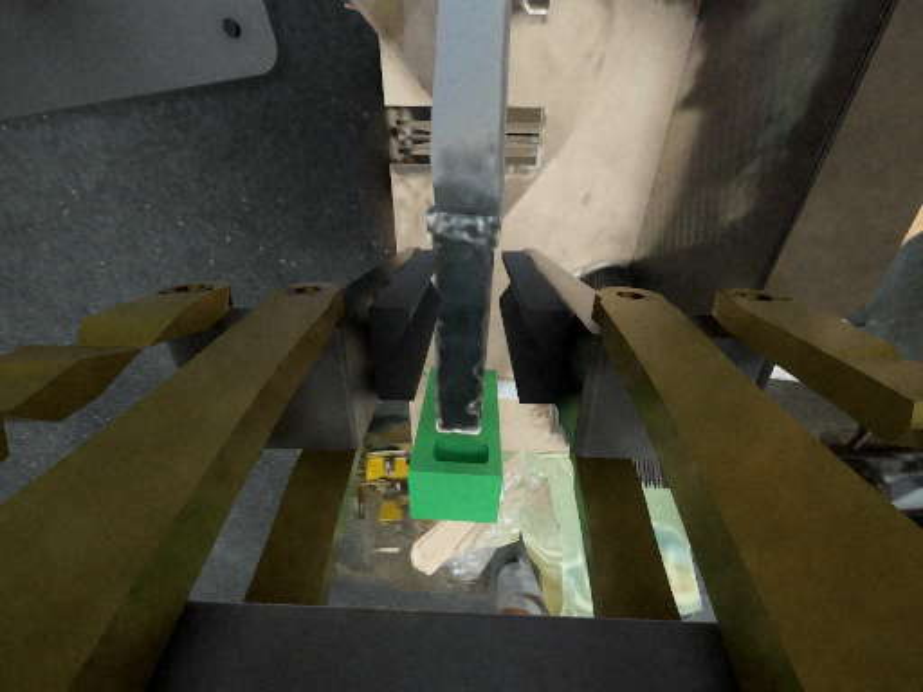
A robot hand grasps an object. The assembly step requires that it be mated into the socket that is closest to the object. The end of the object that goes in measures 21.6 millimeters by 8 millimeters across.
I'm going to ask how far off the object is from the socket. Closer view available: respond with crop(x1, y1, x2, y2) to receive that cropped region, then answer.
crop(340, 260, 600, 520)
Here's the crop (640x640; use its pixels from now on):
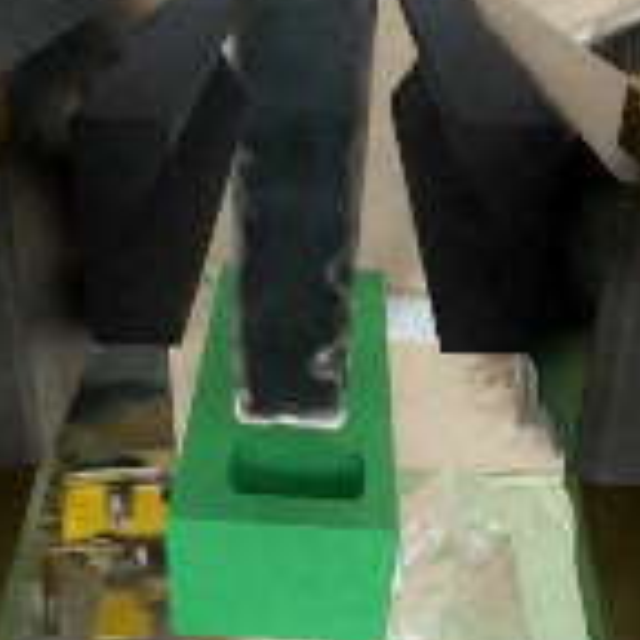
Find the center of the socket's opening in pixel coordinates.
(297, 470)
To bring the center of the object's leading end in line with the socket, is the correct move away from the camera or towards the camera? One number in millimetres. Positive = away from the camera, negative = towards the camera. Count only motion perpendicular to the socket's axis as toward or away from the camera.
-3
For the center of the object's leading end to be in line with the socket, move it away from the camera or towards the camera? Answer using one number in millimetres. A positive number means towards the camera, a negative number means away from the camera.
3
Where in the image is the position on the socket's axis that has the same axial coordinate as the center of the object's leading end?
(299, 430)
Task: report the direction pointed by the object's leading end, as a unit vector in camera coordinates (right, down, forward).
[-0.02, 0.85, 0.53]
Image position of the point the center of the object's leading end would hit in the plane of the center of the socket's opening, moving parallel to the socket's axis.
(288, 457)
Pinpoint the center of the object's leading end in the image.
(290, 417)
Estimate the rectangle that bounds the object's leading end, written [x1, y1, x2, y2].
[236, 402, 343, 435]
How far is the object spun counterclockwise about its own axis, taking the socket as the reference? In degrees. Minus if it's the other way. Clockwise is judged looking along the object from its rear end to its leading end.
-1.8
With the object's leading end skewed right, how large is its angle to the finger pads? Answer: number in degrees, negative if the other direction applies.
-1.3
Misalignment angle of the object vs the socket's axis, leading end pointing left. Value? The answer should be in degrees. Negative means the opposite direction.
-0.6
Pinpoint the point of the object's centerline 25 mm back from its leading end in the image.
(292, 319)
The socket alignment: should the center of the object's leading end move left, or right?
right
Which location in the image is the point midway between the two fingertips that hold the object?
(320, 47)
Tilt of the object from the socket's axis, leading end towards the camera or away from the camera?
away
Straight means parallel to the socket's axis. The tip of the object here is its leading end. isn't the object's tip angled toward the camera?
no
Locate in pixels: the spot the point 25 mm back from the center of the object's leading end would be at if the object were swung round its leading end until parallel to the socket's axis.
(294, 317)
